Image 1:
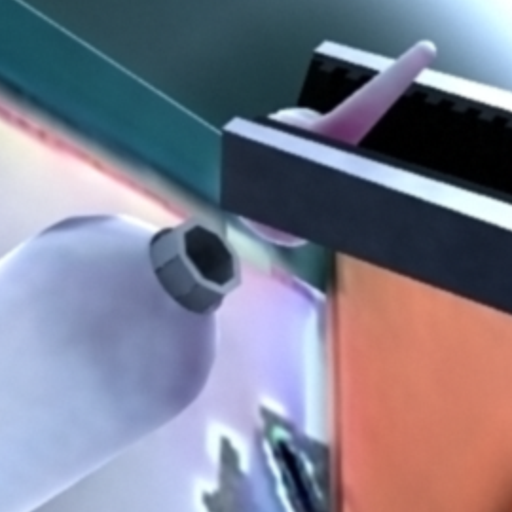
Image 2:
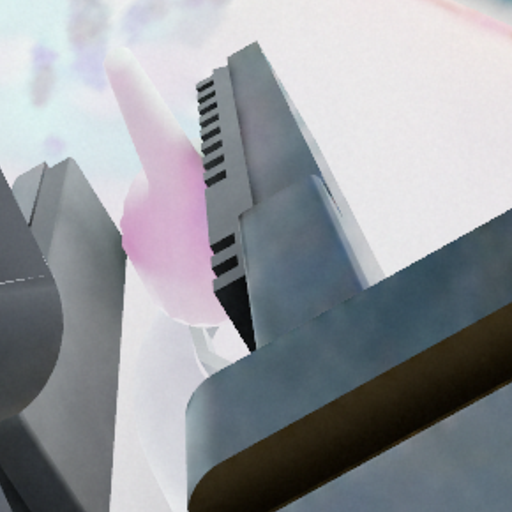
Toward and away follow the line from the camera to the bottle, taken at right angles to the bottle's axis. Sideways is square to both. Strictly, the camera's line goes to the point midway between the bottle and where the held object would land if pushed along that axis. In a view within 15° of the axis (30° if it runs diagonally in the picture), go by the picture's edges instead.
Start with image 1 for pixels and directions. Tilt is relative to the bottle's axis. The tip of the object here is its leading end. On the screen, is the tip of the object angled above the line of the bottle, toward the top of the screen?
No
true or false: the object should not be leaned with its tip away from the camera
true
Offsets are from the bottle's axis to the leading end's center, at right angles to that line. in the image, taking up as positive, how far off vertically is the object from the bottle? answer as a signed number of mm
+1.7 mm
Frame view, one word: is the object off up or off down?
up
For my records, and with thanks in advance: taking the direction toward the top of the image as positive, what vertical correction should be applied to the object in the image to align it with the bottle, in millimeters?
-1.7 mm
